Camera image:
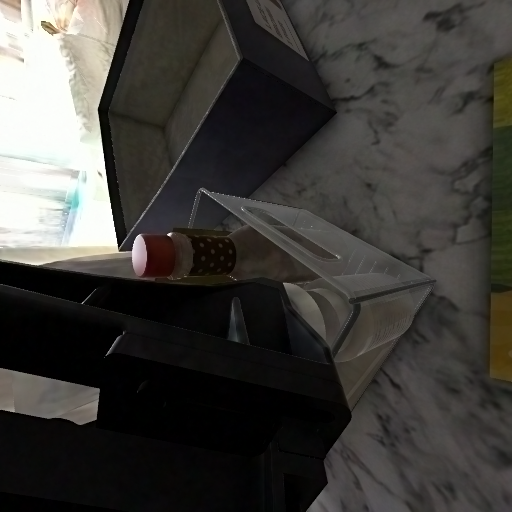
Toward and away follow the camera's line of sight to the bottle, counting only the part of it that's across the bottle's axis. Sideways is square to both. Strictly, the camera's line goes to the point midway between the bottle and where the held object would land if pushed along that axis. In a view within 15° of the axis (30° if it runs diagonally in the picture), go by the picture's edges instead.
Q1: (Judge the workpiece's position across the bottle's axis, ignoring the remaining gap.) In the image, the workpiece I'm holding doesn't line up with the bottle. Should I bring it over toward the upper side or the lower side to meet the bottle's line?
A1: lower
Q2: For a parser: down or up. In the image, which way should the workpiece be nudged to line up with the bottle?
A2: down
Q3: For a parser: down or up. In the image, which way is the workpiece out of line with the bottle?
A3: up
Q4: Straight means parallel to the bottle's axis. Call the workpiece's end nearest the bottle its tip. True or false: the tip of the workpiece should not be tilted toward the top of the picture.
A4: True
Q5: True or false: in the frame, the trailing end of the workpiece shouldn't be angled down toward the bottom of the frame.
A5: True
